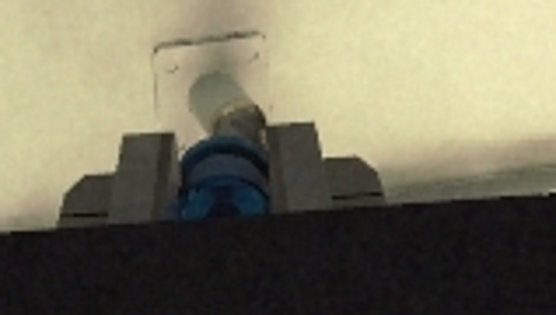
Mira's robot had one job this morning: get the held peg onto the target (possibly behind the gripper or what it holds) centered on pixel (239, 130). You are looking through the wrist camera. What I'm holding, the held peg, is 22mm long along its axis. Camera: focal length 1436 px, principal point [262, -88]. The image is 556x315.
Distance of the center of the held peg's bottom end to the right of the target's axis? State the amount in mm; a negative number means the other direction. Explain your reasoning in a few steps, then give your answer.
Leading end at [225, 181], target at [239, 130]
Gap along the axis ≈ 3.1 mm
Pushed straight on, it lands at [220, 173]
Its miss has a component of 19.2 px left
Scale that way ≈ 7.04 px/mm
Offset = 19.2 / 7.04 = 2.7 mm
=> -2.7
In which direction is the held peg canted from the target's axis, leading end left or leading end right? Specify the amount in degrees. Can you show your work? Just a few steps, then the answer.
Leading end at [225, 181]
10 mm back along its center line: [224, 209]
If it were straight, that would be at [242, 207]
The difference has a component of 16.9 px left
At about 7.51 px/mm, that's 16.9 / 7.51 = 2.3 mm
Its tail end leans asin(2.3 / 10) = 13° that way, so its leading end points right
=> right, 13°
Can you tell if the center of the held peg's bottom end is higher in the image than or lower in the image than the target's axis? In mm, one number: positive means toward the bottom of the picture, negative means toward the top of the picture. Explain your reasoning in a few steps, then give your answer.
Leading end at [225, 181], target at [239, 130]
Gap along the axis ≈ 3.1 mm
Pushed straight on, it lands at [220, 173]
Its miss has a component of 41.7 px toward the bottom of the picture
Scale that way ≈ 6.9 px/mm
Offset = 41.7 / 6.9 = 6.0 mm
=> 6.0
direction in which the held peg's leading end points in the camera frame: [-0.02, -0.19, 0.98]
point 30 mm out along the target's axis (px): [296, 208]
